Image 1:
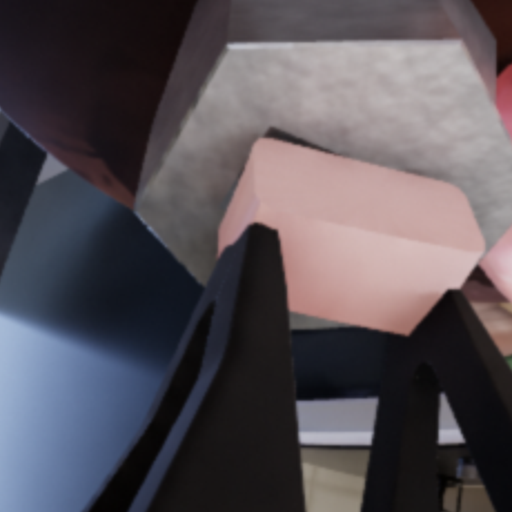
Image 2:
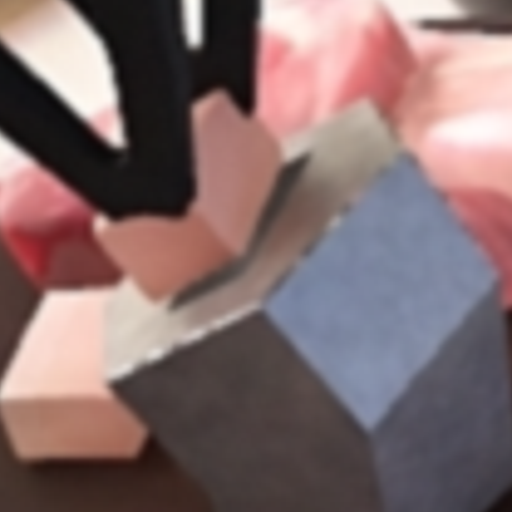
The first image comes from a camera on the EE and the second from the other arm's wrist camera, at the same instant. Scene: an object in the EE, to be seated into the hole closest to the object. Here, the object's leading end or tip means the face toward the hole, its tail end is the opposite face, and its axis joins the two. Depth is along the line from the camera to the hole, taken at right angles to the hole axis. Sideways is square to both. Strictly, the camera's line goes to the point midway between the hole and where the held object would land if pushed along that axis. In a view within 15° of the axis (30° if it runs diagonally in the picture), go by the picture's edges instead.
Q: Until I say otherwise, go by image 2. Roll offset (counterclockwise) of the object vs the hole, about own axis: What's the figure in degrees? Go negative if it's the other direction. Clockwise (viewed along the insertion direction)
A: 9
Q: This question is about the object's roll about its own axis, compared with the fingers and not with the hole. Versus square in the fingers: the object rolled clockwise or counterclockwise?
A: counterclockwise
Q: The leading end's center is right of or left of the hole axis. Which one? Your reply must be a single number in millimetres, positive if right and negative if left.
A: -2.5
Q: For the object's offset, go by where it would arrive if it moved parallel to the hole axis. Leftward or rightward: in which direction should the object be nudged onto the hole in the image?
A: Rightward
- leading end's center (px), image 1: (341, 204)
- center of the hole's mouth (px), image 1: (341, 208)
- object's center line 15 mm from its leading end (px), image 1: (351, 261)
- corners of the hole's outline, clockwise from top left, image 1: (274, 119), (461, 204), (397, 279), (217, 209)
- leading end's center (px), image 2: (221, 229)
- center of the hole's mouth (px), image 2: (239, 228)
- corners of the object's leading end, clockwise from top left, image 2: (203, 204), (286, 154), (243, 258), (153, 311)
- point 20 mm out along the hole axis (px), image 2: (172, 148)
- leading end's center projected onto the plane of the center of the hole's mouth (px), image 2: (228, 237)
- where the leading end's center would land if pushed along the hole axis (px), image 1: (340, 197)
